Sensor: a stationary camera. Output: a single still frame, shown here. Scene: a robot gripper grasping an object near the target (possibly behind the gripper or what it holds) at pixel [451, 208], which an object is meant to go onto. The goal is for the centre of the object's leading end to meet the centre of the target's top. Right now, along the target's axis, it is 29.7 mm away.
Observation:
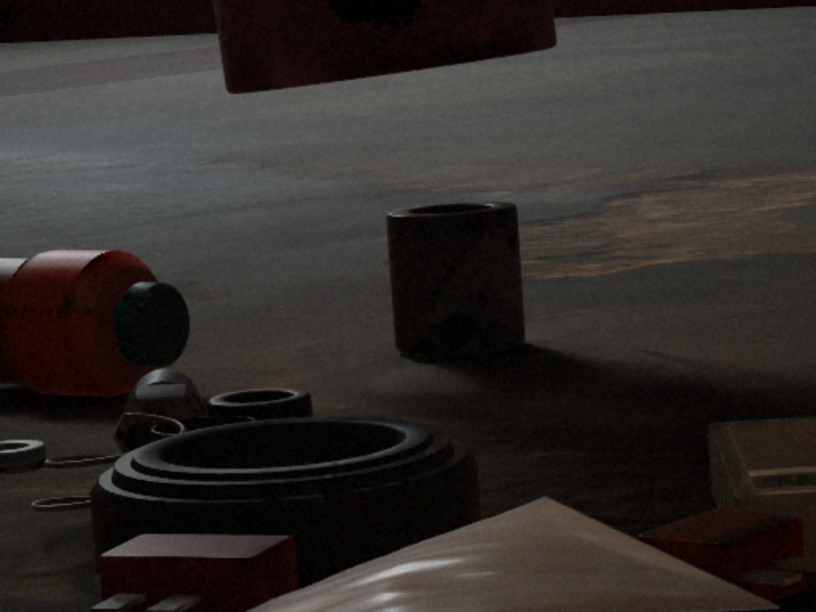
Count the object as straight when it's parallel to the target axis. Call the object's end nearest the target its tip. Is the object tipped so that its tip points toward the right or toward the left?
Its tip points toward the right.
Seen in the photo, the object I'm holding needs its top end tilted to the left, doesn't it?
No
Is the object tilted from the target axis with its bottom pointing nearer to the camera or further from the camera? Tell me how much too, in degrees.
2° nearer
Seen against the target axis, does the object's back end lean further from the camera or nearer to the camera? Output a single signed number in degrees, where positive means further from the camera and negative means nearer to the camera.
+2
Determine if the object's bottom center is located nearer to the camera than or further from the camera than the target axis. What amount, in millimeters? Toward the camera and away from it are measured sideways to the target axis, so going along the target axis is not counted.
Hard to tell from this view: probably between 2 mm nearer and 13 mm further. I'd look again from closer, or from another side.
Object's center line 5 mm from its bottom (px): [388, 47]
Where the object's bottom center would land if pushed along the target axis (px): [402, 211]
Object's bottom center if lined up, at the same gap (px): [441, 67]
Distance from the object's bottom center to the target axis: 10 mm
